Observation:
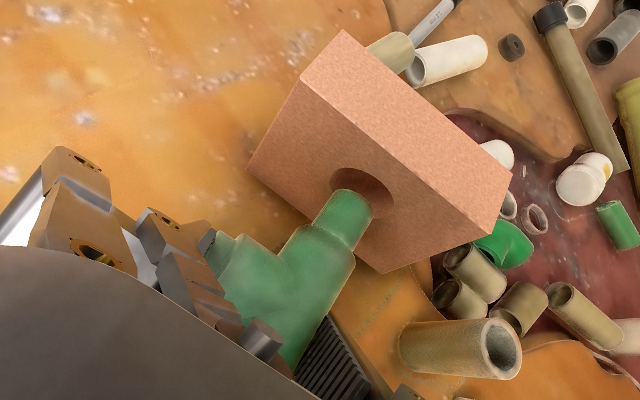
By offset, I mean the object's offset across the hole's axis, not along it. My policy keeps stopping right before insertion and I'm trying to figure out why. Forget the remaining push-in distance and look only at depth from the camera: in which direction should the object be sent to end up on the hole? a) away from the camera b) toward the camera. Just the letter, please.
b
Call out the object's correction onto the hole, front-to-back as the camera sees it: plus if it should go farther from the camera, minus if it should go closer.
-5 mm
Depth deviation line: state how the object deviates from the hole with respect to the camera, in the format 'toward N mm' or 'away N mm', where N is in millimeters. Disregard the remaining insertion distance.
away 5 mm
